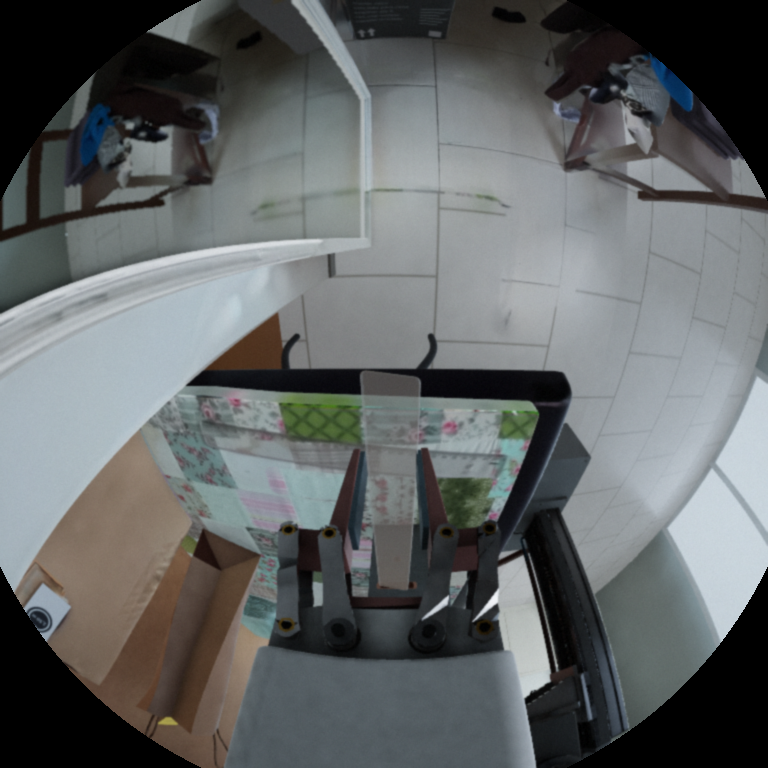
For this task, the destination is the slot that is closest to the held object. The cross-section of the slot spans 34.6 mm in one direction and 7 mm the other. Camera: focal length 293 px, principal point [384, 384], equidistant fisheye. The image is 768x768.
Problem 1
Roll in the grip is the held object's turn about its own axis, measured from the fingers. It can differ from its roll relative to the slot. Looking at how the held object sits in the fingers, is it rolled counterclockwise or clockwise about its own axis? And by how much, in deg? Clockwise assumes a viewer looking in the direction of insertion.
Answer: 13° clockwise
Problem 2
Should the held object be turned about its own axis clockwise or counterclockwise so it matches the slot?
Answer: counterclockwise
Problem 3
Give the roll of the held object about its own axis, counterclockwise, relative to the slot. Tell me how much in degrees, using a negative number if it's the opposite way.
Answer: -12
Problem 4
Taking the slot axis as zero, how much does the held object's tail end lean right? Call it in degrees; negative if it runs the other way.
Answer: 1
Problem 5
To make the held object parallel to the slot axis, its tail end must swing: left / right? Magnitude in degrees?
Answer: 1° left
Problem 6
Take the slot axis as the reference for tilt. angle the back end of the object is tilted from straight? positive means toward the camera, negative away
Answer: -5°
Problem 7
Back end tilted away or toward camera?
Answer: away
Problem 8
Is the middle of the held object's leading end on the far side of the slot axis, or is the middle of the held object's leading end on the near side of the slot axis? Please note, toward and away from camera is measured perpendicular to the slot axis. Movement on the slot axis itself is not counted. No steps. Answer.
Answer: near side
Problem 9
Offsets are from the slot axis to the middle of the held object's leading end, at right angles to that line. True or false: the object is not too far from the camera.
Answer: True
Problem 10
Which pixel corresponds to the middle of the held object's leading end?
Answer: [393, 587]
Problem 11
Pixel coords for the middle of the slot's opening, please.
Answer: [396, 585]
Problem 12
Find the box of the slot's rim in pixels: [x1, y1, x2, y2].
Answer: [379, 582, 413, 588]
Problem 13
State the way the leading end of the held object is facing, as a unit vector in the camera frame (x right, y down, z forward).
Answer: [0.03, 0.92, 0.40]
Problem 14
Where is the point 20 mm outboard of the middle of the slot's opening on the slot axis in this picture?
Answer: [396, 578]
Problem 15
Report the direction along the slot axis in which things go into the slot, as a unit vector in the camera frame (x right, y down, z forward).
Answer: [0.05, 0.88, 0.47]
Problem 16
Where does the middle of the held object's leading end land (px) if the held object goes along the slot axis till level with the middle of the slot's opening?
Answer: [393, 588]
